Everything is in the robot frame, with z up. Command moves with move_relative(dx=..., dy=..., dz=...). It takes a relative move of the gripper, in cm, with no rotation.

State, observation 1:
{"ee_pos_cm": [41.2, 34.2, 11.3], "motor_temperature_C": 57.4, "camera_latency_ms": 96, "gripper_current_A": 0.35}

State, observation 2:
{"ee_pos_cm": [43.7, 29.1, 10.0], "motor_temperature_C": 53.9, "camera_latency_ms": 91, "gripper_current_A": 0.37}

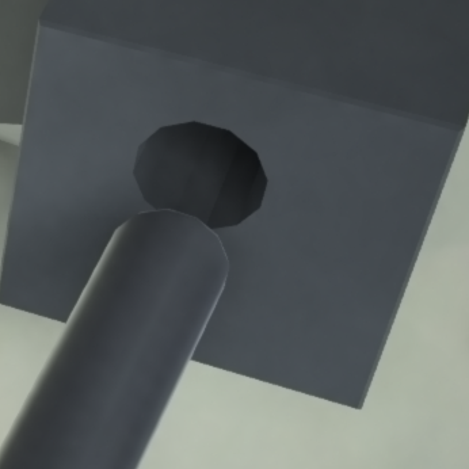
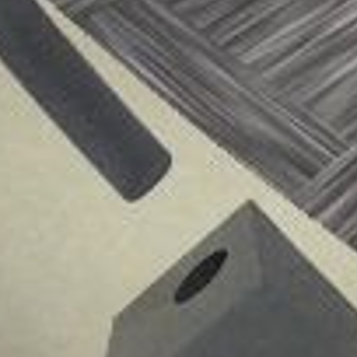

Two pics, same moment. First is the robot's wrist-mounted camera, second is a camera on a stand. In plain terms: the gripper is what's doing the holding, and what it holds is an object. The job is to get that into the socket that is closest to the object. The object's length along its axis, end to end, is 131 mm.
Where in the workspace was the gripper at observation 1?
[41.2, 34.2, 11.3]

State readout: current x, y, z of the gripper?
[43.7, 29.1, 10.0]
